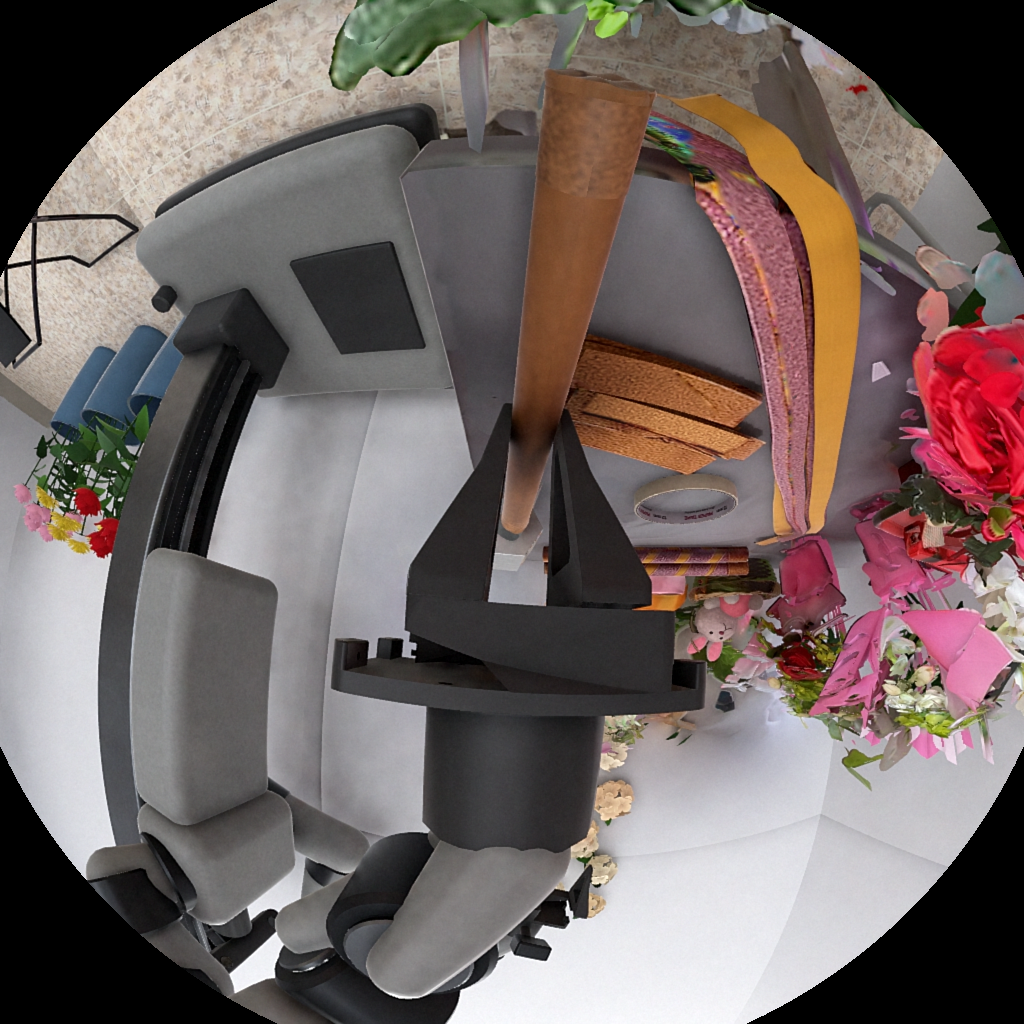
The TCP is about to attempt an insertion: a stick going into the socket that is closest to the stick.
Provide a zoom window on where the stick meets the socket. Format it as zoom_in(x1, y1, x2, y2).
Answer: zoom_in(470, 460, 570, 560)
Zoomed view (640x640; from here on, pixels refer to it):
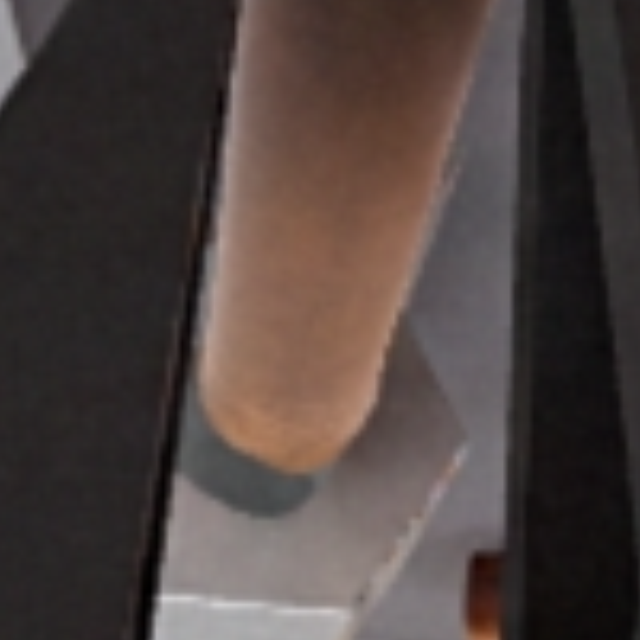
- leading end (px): (288, 385)
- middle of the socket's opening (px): (255, 422)
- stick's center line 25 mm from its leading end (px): (303, 310)
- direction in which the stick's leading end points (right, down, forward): [-0.05, 0.31, 0.95]
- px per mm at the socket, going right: 9.4
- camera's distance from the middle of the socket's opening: 26.5 cm
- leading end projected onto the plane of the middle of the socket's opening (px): (286, 392)
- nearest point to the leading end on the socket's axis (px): (256, 415)

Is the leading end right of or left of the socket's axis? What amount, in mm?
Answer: 2 mm right

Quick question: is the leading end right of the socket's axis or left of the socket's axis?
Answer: right

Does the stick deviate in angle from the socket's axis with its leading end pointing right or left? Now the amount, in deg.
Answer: 1° right

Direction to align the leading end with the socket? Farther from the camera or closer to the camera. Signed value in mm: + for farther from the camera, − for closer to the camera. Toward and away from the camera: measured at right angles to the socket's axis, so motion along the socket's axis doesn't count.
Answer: -4

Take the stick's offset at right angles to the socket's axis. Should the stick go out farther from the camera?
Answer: No
